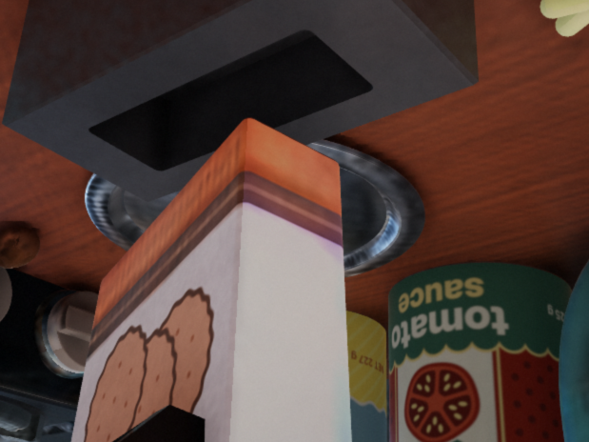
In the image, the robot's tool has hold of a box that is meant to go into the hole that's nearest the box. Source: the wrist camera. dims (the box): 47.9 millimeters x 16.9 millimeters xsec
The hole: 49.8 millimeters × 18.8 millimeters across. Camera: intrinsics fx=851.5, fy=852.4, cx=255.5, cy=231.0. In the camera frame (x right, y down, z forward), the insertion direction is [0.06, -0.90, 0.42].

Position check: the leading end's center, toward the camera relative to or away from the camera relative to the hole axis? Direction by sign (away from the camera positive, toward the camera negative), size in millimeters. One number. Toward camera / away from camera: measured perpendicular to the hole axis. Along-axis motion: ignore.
2.0

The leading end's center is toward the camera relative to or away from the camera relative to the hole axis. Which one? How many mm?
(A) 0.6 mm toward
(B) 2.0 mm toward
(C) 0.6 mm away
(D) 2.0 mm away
D

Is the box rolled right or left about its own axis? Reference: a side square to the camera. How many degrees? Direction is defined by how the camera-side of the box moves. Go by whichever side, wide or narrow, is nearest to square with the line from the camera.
28° right

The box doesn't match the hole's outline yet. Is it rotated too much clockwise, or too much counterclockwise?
It's rotated too much counterclockwise.

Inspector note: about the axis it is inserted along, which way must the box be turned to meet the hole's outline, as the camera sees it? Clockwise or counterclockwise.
clockwise

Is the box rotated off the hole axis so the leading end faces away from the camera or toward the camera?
Away

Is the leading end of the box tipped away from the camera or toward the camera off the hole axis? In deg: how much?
15° away

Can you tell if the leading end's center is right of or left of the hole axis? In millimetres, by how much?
0.2 mm left
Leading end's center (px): (210, 224)
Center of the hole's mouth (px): (222, 110)
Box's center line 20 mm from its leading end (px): (201, 326)
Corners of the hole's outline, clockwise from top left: (85, 129), (307, 27), (376, 88), (159, 172)
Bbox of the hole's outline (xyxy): [85, 27, 376, 172]
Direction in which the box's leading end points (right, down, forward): [0.03, -0.76, 0.65]
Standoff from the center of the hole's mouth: 20.6 mm
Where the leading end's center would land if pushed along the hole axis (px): (220, 116)
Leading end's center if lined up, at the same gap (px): (212, 218)
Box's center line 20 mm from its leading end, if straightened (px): (199, 342)
